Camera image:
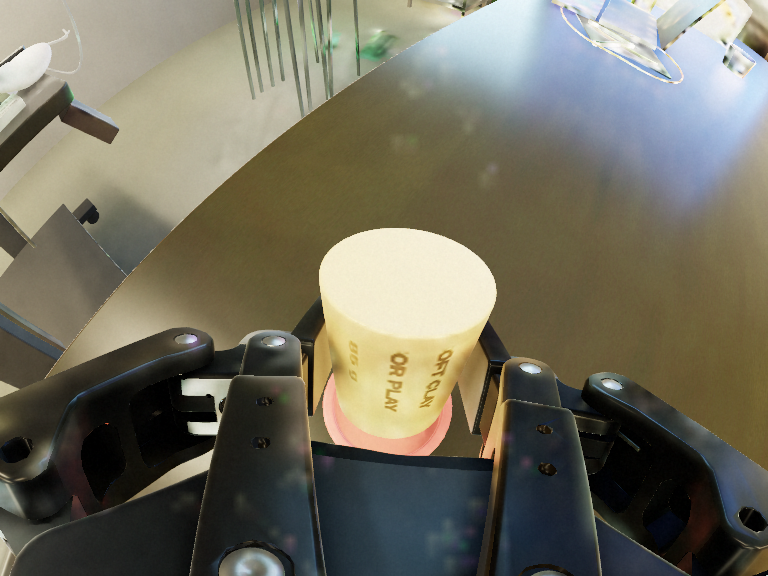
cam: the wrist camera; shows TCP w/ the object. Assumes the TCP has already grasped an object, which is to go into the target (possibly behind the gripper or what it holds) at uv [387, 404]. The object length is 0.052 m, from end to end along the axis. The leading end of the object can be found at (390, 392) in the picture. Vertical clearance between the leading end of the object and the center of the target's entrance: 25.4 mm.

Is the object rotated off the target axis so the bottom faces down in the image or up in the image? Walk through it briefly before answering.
Bottom at (390, 392)
50 mm back along its center line: (408, 279)
If it were straight, that would be at (400, 346)
The difference has a component of 74.4 px up in the image
At about 3.76 px/mm, that's 74.4 / 3.76 = 19.8 mm
Its rear end leans asin(19.8 / 50) = 23° that way, so its bottom points down in the image
=> Down
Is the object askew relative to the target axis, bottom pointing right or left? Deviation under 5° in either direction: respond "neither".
neither
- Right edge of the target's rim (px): (442, 404)
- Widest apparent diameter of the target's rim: 110 px
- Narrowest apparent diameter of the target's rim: 106 px
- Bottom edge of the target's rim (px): (388, 459)
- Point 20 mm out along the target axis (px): (389, 395)
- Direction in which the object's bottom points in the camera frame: [-0.08, 0.78, 0.63]
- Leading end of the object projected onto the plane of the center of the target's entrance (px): (388, 405)
